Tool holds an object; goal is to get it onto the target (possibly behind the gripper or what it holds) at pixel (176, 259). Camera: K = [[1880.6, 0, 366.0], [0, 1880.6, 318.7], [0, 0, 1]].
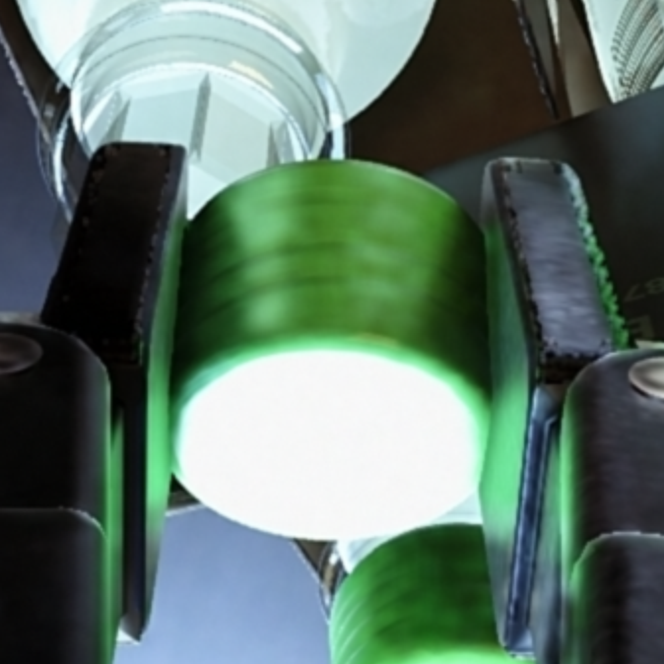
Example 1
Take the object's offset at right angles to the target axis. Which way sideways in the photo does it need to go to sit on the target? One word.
left

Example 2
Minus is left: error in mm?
13 mm

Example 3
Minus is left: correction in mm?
-13 mm

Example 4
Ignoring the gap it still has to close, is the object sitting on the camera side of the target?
Yes

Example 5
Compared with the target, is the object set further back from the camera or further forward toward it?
Further forward

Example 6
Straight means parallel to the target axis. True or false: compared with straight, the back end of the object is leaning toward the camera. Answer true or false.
false
